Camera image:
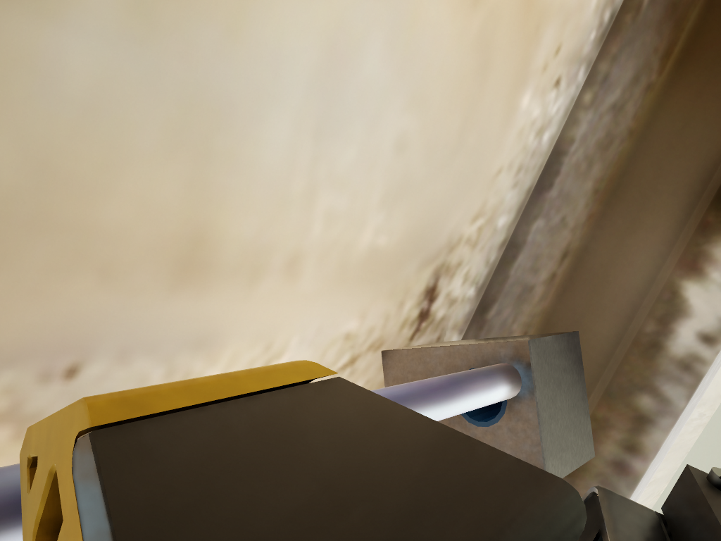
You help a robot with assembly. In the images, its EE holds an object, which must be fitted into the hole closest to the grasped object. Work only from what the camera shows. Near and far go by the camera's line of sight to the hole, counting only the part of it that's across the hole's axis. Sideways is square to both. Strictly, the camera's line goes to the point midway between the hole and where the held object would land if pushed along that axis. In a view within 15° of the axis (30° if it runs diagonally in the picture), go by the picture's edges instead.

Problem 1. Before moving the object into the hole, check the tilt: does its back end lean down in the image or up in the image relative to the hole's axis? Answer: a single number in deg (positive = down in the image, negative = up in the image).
-0.5

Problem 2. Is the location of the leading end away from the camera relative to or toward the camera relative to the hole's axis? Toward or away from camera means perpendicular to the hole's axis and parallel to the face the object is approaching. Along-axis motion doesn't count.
toward

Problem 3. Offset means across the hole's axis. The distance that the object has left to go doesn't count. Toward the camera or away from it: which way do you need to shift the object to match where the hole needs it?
Away

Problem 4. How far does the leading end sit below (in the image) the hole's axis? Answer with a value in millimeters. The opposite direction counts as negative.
-2.7

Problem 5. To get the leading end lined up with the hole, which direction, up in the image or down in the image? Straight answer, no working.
down

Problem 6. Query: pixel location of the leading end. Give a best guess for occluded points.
(505, 380)

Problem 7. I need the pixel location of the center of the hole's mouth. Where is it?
(479, 397)

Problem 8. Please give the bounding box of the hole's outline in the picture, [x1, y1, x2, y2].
[458, 372, 502, 421]

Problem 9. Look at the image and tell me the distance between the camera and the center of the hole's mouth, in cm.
21.9 cm

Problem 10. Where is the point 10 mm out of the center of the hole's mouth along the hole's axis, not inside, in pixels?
(465, 401)

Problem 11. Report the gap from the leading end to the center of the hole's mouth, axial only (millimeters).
3.2 mm

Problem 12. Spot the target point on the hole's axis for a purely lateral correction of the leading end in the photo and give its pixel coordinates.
(475, 398)

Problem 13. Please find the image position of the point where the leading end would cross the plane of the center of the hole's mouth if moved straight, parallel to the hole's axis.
(509, 379)
